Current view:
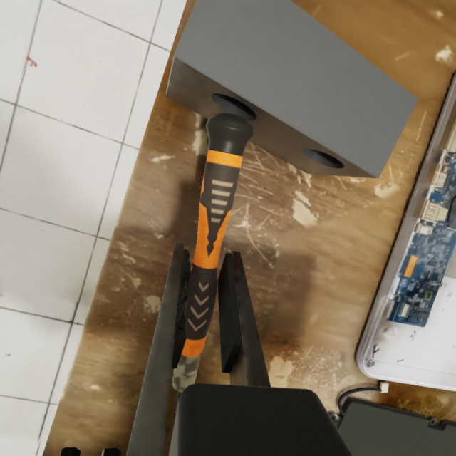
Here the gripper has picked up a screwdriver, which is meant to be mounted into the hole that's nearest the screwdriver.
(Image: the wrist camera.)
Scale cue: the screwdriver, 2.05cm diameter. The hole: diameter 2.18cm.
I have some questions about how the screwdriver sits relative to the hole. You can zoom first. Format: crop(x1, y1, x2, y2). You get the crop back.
crop(60, 0, 330, 270)
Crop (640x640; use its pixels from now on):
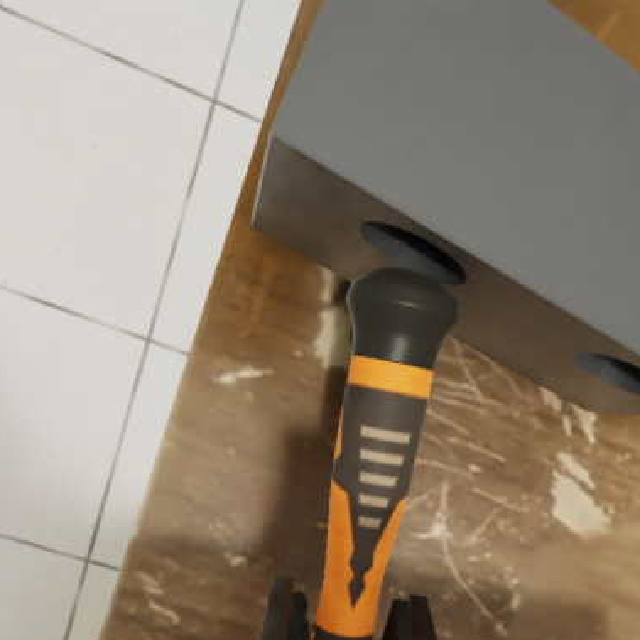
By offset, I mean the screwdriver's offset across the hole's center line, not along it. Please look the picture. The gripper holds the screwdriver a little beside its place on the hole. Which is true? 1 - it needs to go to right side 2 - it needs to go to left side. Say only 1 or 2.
2
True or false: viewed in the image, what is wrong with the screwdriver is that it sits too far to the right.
True
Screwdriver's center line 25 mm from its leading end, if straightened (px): (351,400)
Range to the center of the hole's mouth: 13.6 cm
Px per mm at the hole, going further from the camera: 1.6
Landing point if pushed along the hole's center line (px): (419,248)
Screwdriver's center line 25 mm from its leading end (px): (383,411)
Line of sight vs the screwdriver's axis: 81 degrees
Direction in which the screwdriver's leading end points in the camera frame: [0.19, -0.96, -0.21]
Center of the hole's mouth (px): (413,254)
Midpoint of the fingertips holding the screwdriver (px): (343,627)
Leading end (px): (409,270)
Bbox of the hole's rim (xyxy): [359, 221, 467, 284]
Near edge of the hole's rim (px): (420,237)
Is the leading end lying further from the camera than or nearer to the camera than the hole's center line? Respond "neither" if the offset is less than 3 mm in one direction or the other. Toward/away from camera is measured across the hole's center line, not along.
Nearer
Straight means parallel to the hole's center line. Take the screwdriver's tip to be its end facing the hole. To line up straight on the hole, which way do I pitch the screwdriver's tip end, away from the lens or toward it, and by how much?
Away from the lens, 5°
